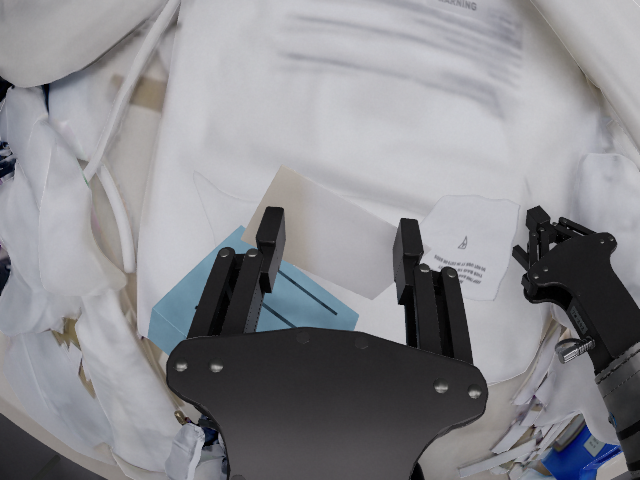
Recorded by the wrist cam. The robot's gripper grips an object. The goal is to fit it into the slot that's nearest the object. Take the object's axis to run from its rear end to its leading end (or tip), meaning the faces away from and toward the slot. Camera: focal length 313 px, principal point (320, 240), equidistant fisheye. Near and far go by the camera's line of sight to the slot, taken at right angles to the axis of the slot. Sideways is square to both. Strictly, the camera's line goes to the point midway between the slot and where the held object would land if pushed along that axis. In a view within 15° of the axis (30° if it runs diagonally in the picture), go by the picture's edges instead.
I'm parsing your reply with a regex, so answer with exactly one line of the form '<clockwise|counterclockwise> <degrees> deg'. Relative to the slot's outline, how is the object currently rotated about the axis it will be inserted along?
counterclockwise 17 deg
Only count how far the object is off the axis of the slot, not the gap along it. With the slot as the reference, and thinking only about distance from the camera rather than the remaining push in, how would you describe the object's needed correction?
Further from the camera
